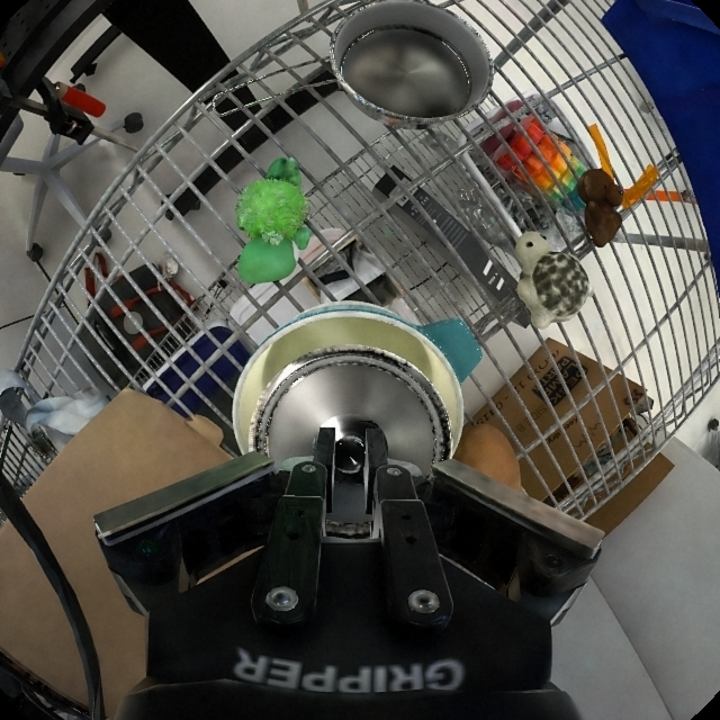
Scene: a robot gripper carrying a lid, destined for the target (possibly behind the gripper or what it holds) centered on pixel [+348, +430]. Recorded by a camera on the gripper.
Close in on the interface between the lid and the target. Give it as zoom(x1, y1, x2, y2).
zoom(130, 280, 490, 640)
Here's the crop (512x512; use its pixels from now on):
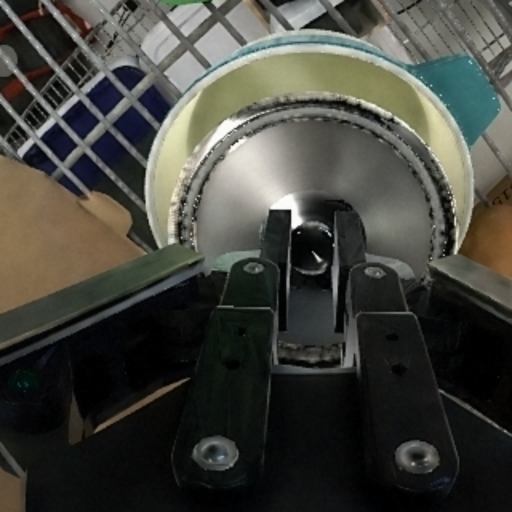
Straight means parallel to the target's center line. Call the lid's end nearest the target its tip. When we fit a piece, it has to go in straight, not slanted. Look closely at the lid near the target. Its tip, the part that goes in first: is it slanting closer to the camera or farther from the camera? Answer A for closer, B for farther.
B
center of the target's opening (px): (309, 214)
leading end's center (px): (312, 239)
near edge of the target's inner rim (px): (304, 51)
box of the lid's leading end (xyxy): [189, 111, 437, 350]
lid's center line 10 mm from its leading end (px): (312, 246)
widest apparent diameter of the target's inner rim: 318 px
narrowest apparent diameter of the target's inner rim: 277 px
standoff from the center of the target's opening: 16 mm
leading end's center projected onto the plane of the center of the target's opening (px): (311, 214)
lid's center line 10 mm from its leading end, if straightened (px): (313, 256)
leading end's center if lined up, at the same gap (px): (310, 238)
